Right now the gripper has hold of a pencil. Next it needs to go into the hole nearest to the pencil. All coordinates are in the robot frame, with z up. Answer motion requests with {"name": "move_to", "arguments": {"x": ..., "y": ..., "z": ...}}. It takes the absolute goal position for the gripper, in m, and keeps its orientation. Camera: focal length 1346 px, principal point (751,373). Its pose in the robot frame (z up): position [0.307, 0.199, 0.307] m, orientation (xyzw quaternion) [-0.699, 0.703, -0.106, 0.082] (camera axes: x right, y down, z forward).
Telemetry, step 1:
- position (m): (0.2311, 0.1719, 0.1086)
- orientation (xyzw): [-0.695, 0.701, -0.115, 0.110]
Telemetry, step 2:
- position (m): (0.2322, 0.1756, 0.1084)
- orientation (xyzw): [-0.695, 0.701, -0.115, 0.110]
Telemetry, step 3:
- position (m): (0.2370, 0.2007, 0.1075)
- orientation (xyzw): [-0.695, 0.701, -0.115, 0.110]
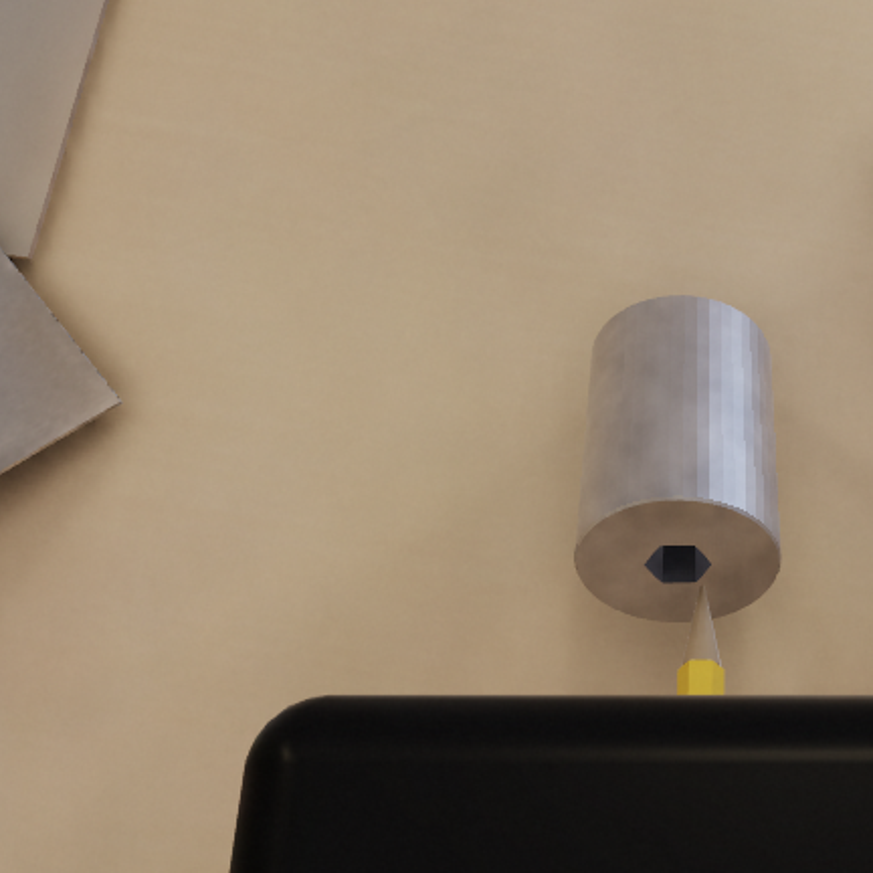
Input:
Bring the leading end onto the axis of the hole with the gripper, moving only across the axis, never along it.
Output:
{"name": "move_to", "arguments": {"x": 0.2351, "y": 0.2051, "z": 0.1041}}
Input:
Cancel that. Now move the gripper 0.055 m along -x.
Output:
{"name": "move_to", "arguments": {"x": 0.1820, "y": 0.2007, "z": 0.1075}}
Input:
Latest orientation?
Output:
[-0.695, 0.701, -0.115, 0.110]
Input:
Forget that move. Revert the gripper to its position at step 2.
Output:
{"name": "move_to", "arguments": {"x": 0.2322, "y": 0.1756, "z": 0.1084}}
